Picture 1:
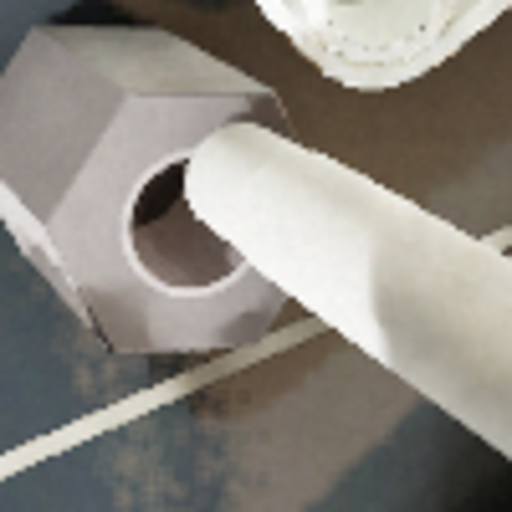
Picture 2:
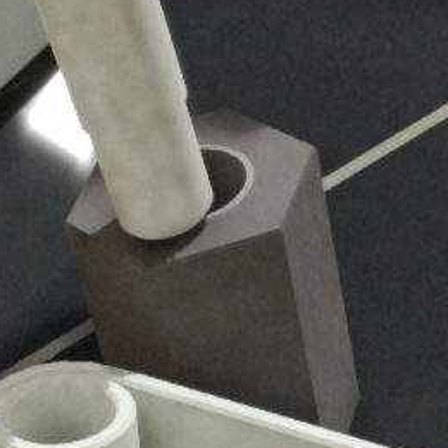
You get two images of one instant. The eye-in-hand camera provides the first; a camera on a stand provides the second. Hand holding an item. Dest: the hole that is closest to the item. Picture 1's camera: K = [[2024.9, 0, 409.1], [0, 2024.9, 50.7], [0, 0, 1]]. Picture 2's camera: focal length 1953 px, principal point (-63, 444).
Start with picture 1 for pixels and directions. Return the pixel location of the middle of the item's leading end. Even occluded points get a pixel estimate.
(235, 175)
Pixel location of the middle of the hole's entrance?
(195, 223)
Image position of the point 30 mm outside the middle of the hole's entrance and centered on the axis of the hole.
(284, 295)
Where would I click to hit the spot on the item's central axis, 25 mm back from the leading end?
(325, 234)
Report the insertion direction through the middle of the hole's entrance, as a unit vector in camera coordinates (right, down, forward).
[-0.40, -0.17, 0.90]
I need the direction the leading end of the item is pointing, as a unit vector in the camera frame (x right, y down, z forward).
[-0.45, -0.19, 0.87]
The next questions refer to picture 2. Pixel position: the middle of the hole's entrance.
(189, 184)
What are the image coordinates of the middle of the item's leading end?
(167, 212)
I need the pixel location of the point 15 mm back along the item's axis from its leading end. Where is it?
(137, 121)
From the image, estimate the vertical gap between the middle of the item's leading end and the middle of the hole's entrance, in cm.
0.08 cm
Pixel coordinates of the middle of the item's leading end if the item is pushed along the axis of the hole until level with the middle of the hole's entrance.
(168, 216)
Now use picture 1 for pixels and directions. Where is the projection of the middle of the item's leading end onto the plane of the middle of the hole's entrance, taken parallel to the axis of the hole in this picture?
(233, 173)
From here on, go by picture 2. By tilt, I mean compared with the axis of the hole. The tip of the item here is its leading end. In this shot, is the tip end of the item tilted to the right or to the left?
It's tilted to the right.
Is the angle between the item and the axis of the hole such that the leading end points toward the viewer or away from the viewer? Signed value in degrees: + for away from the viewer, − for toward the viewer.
-1
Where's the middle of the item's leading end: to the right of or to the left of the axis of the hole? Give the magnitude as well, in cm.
Left, 0.36 cm
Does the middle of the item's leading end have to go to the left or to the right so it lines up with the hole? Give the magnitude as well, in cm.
Right, 0.36 cm
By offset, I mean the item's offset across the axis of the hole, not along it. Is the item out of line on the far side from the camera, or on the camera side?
On the camera side, 6.1 mm.
